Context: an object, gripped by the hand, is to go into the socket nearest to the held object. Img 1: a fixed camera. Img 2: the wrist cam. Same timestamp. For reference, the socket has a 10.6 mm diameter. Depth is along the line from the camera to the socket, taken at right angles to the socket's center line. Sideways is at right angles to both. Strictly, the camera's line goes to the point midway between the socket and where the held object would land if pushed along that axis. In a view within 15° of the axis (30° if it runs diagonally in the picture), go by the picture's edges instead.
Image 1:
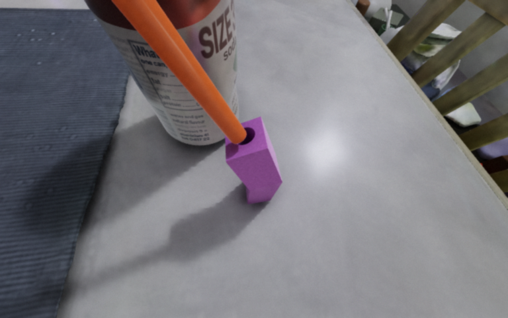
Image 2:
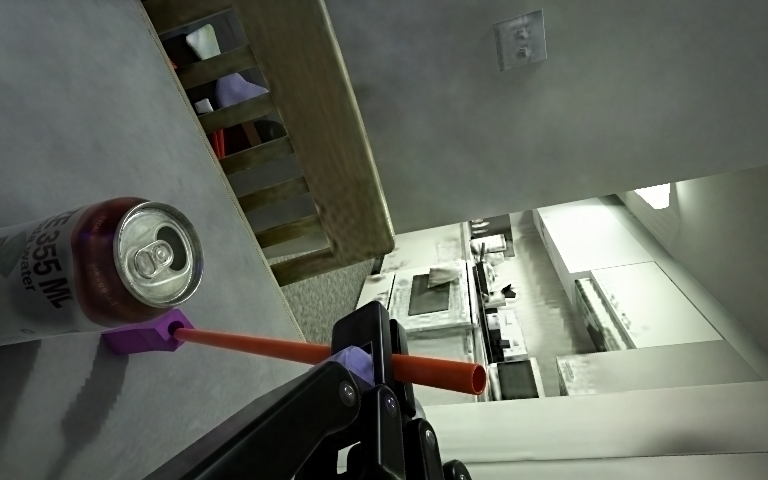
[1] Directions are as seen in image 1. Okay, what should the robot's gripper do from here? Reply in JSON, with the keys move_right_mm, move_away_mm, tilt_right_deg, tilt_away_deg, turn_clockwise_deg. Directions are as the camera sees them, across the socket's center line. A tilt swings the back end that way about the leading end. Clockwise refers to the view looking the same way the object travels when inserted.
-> {"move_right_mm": 2.4, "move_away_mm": 2.9, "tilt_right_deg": 5, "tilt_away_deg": -3, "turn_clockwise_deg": 0}
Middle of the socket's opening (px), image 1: (244, 135)
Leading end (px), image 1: (238, 136)
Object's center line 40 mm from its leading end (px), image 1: (167, 43)
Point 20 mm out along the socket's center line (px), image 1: (225, 101)
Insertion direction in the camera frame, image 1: [0.31, 0.54, 0.78]
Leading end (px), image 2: (180, 334)
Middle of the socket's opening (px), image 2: (176, 328)
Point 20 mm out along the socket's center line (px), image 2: (189, 328)
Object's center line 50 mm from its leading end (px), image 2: (210, 338)
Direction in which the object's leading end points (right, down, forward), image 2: [-0.71, 0.11, 0.69]
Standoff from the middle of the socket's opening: 4.0 mm
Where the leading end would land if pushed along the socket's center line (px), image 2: (177, 334)
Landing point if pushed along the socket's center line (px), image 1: (242, 142)
